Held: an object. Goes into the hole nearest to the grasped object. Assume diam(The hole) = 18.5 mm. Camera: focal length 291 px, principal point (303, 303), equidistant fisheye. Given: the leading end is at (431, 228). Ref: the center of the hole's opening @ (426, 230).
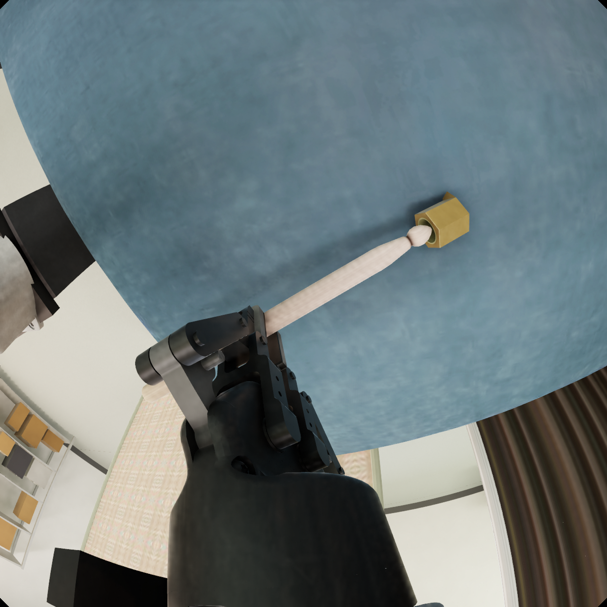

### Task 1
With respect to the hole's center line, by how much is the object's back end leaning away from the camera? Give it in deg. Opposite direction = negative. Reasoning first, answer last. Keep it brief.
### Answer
If it were straight, the object would be seen about 59° from end-on
It's seen about 65° from end-on
Its back end leans 65 - 59 = 6° away from the camera, so its leading end points towards the camera
Answer: +6
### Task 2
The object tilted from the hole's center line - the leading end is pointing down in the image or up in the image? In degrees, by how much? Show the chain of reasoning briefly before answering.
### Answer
Leading end at (431, 228)
50 mm back along its center line: (371, 263)
If it were straight, that would be at (371, 260)
The difference has a component of 3.1 px down in the image
At about 1.56 px/mm, that's 3.1 / 1.56 = 2.0 mm
Its back end leans asin(2.0 / 50) = 2° that way, so its leading end points up in the image
Answer: 2 degrees up
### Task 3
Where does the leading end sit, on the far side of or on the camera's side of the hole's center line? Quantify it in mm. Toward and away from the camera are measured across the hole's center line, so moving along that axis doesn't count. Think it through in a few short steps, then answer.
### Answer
Leading end at (431, 228), hole at (426, 230)
Gap along the axis ≈ 0.3 mm
Pushed straight in, it lands at (431, 228)
Its miss has a component of 5.2 px towards the camera
Scale that way ≈ 0.7 px/mm
Offset = 5.2 / 0.7 = 7.4 mm
Answer: 7.4 mm to the camera's side
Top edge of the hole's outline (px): (420, 219)
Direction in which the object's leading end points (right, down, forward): [0.86, -0.51, -0.07]
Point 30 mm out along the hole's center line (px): (393, 248)
